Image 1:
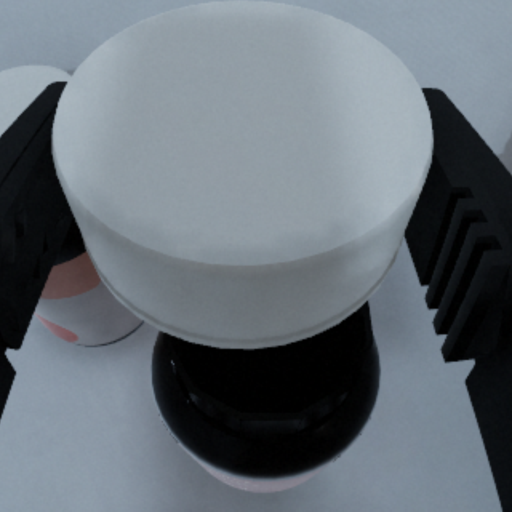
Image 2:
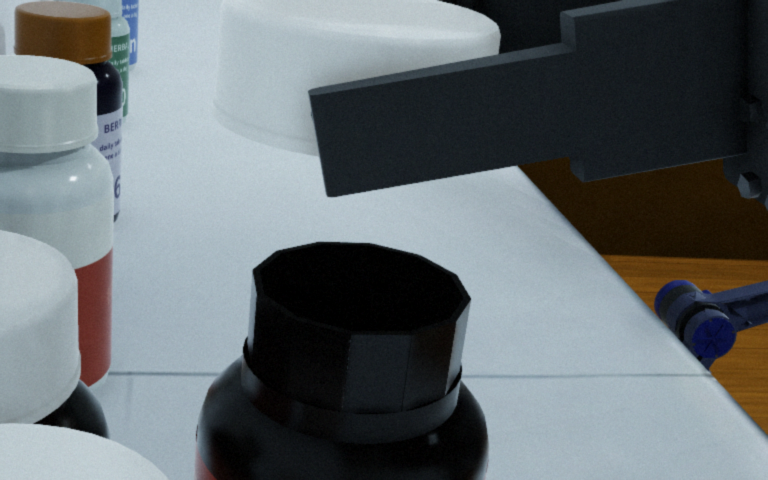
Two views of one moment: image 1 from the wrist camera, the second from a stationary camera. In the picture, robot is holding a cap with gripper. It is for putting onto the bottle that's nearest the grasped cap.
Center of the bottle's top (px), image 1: (268, 320)
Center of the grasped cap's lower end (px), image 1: (242, 193)
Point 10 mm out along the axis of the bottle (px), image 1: (269, 299)
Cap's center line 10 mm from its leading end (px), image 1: (242, 146)
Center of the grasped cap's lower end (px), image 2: (351, 119)
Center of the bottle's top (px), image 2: (361, 284)
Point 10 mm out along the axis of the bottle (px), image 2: (367, 235)
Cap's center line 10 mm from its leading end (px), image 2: (357, 63)
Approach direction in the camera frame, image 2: [-0.11, 0.92, 0.38]
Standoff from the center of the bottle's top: 33.5 mm
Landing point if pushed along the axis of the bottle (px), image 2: (333, 293)
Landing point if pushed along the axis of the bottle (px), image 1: (246, 293)
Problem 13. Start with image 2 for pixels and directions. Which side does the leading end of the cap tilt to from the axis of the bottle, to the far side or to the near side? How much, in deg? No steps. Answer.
1 degree to the near side
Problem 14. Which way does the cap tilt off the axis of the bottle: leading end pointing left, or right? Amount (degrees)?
0 degrees
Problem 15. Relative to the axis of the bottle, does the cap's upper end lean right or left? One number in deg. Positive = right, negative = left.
0
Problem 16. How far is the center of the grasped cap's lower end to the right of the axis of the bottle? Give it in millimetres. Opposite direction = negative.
-5.1
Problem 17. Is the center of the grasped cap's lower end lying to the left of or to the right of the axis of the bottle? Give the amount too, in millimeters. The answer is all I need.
5.1 mm left
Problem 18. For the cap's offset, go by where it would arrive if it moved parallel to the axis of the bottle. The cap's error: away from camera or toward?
Toward the camera.
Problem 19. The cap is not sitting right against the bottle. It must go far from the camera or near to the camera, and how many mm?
Far from the camera, by 5.5 mm.
